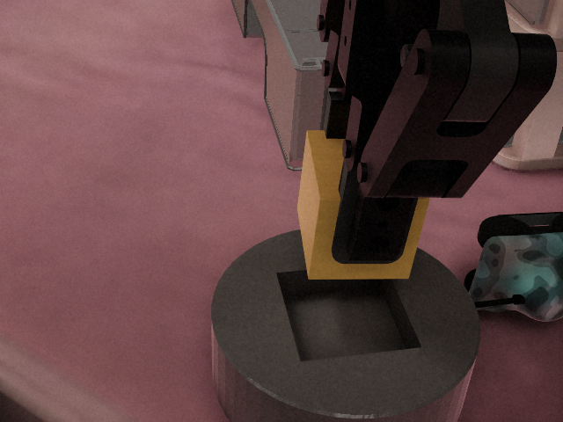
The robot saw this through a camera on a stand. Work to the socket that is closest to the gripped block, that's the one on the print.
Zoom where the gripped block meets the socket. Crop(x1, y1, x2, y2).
crop(200, 160, 450, 410)
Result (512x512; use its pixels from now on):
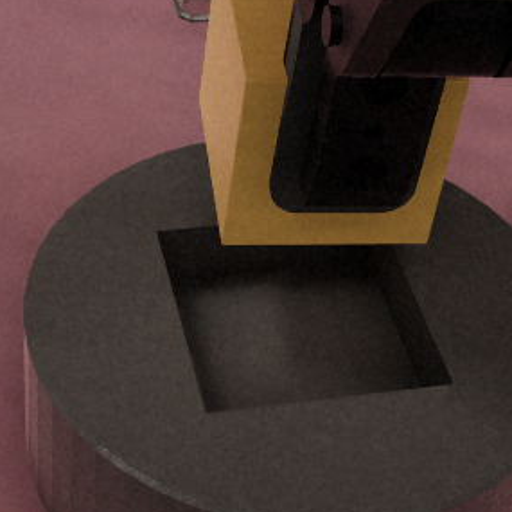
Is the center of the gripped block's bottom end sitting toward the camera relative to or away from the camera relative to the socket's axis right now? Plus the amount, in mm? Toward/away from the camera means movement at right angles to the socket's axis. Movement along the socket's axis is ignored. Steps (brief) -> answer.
Lower end at (308,168), socket at (297,304)
Gap along the axis ≈ 11.2 mm
Pushed straight in, it lands at (301,220)
Its miss has a component of 82.9 px away from the camera
Scale that way ≈ 4.19 px/mm
Offset = 82.9 / 4.19 = 19.8 mm
Final answer: away, 19.8 mm
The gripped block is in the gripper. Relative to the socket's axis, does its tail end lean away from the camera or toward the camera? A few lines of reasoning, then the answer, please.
If it were straight, the gripped block would be seen about 51° from end-on
It's seen about 48° from end-on
Its tail end leans 51 - 48 = 3° toward the camera, so its lower end points away from the camera
Final answer: toward
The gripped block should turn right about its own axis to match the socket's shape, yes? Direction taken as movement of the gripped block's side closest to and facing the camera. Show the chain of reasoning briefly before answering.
Across its lower end, its midline runs from (209,168) to (405,168)
Matched to the socket, that would run from (211,175) to (403,162)
So it's rolled about 6° left
Final answer: yes
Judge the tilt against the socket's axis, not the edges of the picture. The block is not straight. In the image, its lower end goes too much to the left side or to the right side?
left
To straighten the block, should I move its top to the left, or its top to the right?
Top to the left
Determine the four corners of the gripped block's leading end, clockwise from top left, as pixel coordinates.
(198,99), (385,99), (427,244), (221,246)
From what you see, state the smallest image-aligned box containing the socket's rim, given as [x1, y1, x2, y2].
[156, 210, 453, 413]
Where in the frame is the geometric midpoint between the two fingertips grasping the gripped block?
(324,94)
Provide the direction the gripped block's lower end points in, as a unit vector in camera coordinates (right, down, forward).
[-0.08, 0.75, 0.65]
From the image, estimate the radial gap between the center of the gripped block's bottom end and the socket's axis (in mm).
19.8 mm
